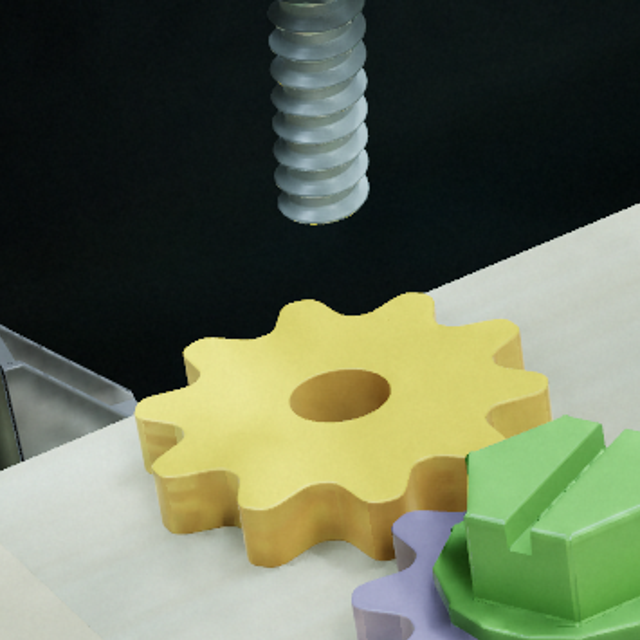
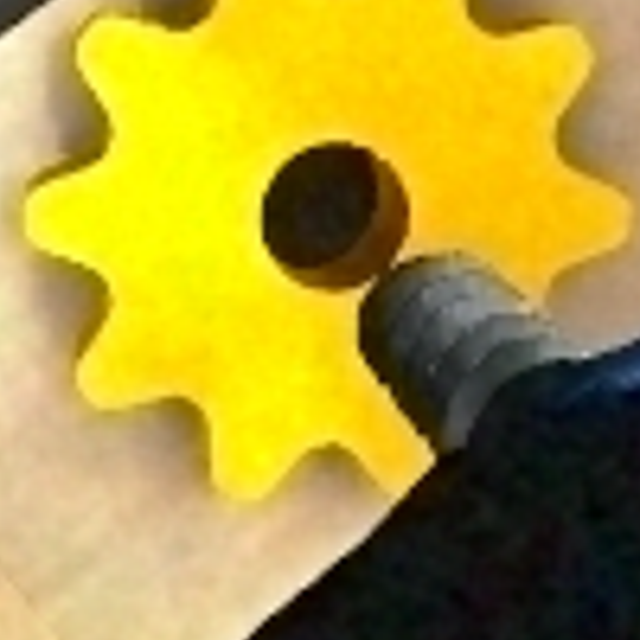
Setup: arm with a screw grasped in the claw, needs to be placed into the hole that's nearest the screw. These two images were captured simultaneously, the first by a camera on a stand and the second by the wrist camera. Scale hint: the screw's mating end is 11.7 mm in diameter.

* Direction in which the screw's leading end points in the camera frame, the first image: [-0.01, 0.76, 0.65]
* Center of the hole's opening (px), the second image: (335, 217)
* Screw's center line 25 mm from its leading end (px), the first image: (315, 38)
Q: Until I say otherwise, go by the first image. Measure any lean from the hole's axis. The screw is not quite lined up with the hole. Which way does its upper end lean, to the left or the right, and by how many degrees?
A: To the right, 6°
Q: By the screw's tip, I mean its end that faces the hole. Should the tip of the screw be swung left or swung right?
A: It should be swung right.
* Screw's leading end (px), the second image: (423, 321)
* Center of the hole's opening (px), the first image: (339, 394)
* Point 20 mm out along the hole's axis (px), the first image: (318, 260)
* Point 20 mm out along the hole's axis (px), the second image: (376, 260)
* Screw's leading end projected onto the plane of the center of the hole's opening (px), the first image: (352, 404)
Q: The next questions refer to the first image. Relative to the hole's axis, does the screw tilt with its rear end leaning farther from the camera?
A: No
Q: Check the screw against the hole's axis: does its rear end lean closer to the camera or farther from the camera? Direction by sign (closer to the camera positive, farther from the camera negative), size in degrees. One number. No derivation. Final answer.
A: 10
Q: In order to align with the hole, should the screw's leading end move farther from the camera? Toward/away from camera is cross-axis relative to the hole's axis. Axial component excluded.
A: Yes
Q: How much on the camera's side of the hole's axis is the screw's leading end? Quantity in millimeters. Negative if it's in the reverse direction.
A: 3.1
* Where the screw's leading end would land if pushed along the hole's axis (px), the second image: (354, 248)
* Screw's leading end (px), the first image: (320, 205)
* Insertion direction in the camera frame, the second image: [-0.13, -0.21, 0.97]
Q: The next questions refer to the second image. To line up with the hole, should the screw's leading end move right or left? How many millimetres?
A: Left, 1.8 mm
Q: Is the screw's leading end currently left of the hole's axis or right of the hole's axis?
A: Right
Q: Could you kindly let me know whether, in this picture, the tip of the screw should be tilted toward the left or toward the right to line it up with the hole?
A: The tip should be tilted toward the right.
